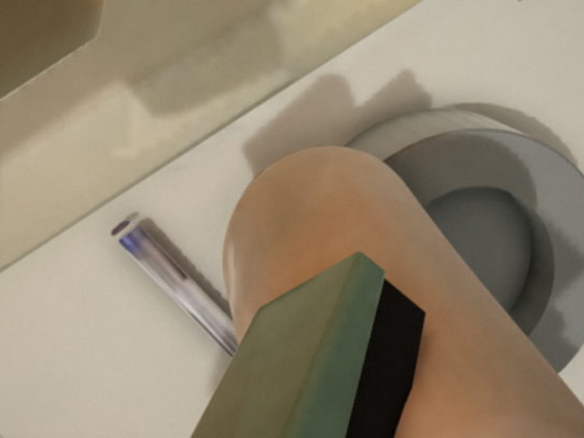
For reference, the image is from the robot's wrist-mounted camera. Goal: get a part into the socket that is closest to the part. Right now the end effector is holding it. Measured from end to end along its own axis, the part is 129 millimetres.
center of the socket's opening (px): x=467, y=283
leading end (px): x=318, y=241
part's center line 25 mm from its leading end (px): x=336, y=277
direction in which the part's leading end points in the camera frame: [-0.18, -0.26, 0.95]
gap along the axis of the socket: 2.8 mm
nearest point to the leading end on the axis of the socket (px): x=471, y=287
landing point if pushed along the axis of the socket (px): x=317, y=238
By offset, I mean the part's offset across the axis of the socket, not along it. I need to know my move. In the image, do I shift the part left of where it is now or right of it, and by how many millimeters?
Right of it, 43.7 mm
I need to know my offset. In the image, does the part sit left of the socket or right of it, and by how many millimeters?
Left of it, 43.7 mm
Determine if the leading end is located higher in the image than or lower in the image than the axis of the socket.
higher
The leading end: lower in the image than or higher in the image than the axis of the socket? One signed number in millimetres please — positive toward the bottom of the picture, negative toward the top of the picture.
-16.4
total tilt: 0 degrees
